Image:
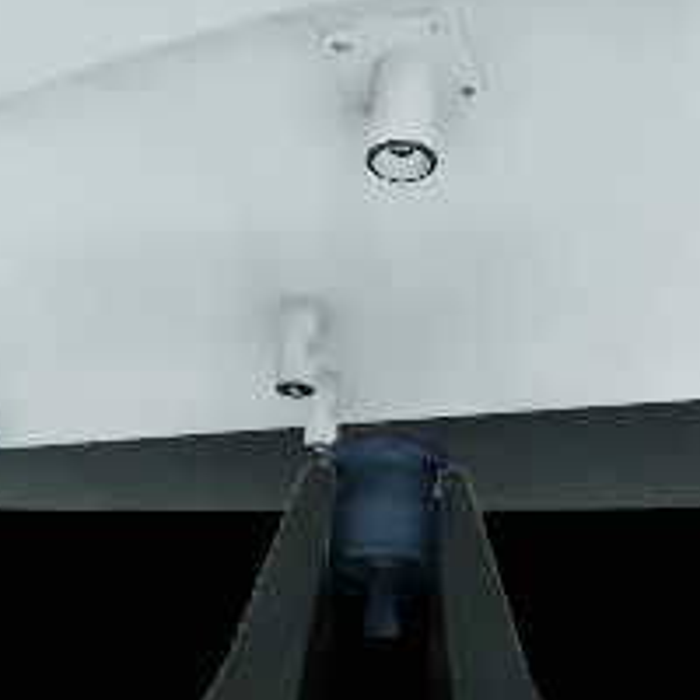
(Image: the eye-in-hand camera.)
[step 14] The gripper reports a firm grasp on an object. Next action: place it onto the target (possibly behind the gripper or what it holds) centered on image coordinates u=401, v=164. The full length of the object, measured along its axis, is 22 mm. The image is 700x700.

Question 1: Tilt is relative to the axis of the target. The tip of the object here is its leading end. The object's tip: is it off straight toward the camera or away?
Away, by 16°.
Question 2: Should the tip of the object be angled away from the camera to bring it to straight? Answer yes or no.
no
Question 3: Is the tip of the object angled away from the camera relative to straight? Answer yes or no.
yes
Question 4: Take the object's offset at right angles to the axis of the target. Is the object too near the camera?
No
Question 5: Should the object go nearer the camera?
Yes
